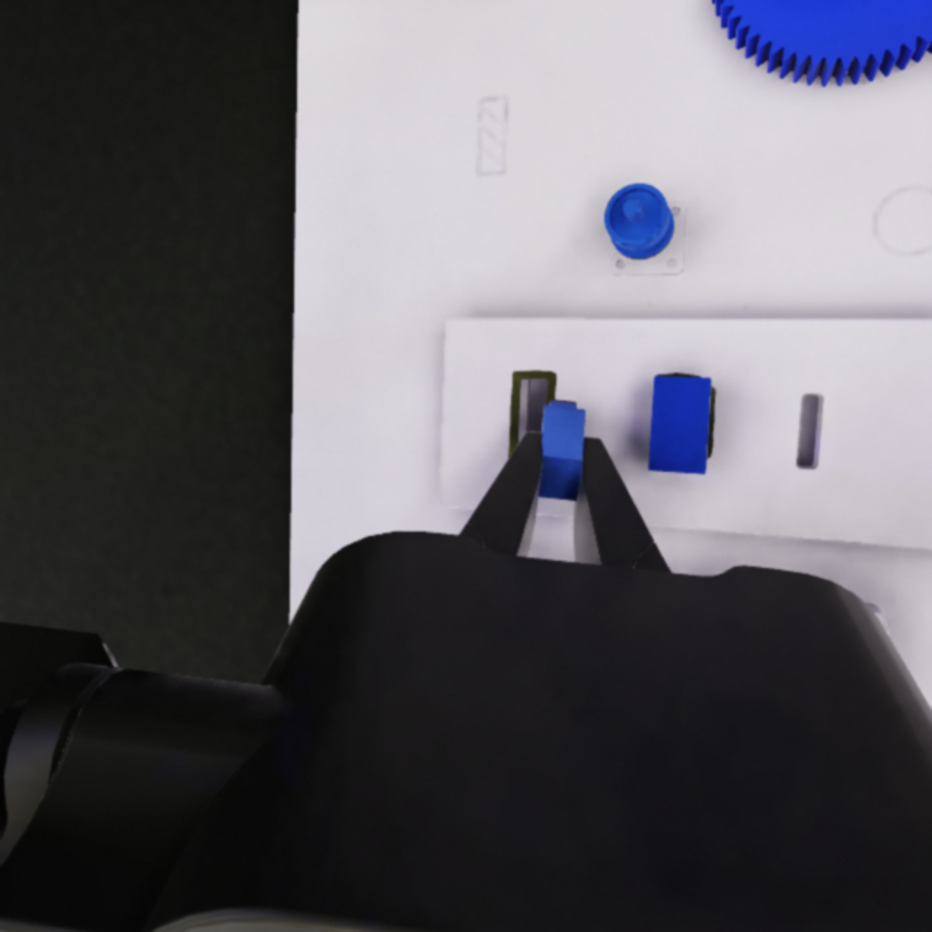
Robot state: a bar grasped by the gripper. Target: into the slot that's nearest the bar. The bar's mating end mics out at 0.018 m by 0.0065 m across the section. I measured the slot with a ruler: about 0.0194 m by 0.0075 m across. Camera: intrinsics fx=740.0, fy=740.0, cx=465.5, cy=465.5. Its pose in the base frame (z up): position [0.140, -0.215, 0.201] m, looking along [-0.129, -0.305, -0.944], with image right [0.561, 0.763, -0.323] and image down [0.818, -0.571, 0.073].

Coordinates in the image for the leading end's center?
[559, 434]
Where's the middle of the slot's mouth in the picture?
[532, 416]
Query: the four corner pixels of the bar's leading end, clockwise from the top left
[550, 398], [576, 401], [568, 469], [543, 466]
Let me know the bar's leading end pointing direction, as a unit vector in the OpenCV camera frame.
[0.11, -0.39, 0.91]
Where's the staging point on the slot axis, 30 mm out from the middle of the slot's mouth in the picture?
[499, 418]
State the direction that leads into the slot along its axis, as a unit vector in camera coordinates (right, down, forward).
[0.32, -0.07, 0.94]
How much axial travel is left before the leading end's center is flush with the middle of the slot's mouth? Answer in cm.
Can't tell exactly when looking along the axis: roughly 0.00 to 1.10 cm. A look from the side would help.
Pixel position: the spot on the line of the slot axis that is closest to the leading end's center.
[528, 417]
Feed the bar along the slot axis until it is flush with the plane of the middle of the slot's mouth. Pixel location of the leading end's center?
[562, 434]
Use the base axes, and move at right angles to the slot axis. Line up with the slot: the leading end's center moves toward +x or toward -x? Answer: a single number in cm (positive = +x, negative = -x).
-0.81
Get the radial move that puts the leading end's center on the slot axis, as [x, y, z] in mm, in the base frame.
[-8.1, -3.7, 0.0]
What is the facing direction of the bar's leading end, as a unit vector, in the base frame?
[-0.38, 0.03, -0.93]
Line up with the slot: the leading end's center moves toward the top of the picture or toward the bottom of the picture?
up
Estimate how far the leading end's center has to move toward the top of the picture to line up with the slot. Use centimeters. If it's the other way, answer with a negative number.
0.43
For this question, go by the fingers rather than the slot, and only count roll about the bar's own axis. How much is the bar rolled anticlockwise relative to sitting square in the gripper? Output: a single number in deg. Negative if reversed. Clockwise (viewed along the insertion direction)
0
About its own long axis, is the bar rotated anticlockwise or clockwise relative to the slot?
clockwise
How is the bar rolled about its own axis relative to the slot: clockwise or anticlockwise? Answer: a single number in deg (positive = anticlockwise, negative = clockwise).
-5
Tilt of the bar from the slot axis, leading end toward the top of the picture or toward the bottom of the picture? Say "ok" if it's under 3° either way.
up
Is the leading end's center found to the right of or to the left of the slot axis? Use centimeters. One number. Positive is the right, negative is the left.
0.78
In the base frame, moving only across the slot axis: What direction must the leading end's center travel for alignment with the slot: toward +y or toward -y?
-y
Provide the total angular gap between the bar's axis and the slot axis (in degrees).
22
